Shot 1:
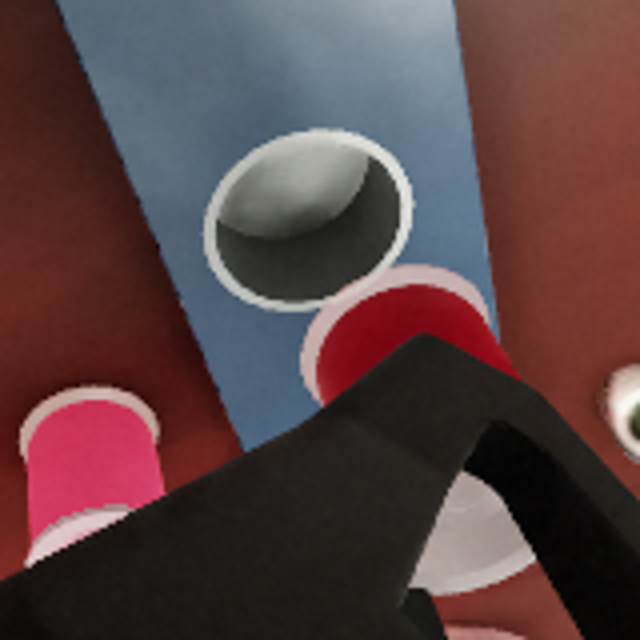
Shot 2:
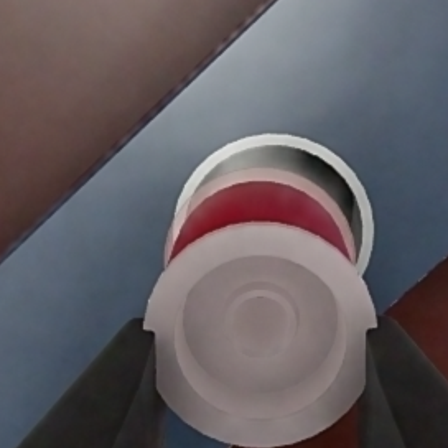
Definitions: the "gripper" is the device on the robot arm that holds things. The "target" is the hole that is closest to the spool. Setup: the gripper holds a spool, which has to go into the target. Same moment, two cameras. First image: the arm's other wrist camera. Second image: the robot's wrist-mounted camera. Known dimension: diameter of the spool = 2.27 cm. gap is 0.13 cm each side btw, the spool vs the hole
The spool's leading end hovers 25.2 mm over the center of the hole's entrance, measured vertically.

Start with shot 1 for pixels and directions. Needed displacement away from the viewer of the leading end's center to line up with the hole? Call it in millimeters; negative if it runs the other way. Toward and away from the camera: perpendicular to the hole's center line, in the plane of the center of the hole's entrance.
-1

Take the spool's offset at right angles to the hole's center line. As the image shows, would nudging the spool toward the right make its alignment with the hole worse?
Yes
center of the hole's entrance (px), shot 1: (310, 226)
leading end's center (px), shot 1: (394, 342)
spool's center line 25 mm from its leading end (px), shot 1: (467, 502)
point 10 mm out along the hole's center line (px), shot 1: (329, 270)
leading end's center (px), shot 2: (259, 258)
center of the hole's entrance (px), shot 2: (273, 232)
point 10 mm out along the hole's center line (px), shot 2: (274, 252)
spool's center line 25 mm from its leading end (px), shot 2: (260, 329)
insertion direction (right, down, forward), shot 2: [-0.01, -0.21, 0.98]
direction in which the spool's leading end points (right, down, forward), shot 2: [-0.01, -0.22, 0.98]
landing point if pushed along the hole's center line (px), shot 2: (259, 209)
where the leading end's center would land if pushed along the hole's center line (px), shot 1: (339, 222)

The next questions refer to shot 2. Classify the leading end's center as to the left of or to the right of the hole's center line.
left

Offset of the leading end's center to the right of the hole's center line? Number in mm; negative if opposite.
-2
